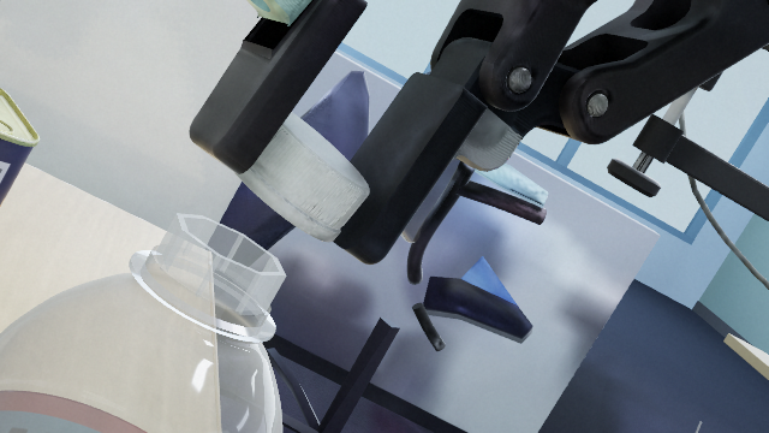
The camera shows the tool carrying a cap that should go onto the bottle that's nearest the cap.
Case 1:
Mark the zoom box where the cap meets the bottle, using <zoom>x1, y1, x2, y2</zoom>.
<zoom>100, 100, 360, 360</zoom>
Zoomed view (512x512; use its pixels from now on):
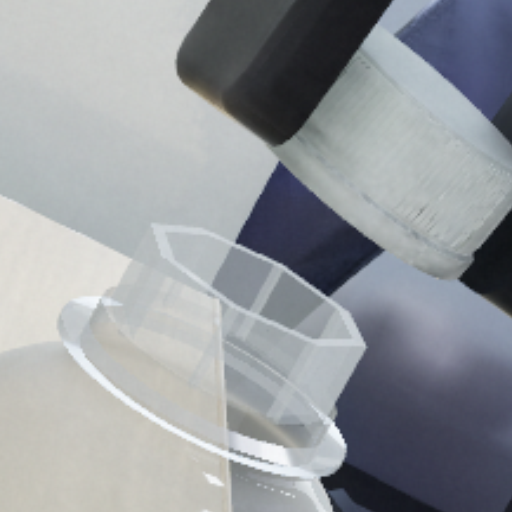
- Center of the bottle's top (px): [258, 285]
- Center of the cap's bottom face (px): [344, 181]
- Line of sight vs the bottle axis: 76°
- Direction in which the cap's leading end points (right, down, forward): [-0.66, 0.74, 0.14]
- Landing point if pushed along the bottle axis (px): [284, 289]
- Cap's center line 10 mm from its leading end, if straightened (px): [394, 91]

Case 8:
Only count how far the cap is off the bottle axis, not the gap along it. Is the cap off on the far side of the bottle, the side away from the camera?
Yes

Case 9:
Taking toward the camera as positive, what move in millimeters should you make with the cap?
3.5 mm

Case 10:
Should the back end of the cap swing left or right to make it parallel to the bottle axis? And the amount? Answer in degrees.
Left, 12°

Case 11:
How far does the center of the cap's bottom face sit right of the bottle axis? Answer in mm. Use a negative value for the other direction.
2.3

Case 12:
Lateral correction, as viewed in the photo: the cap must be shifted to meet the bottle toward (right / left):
Left
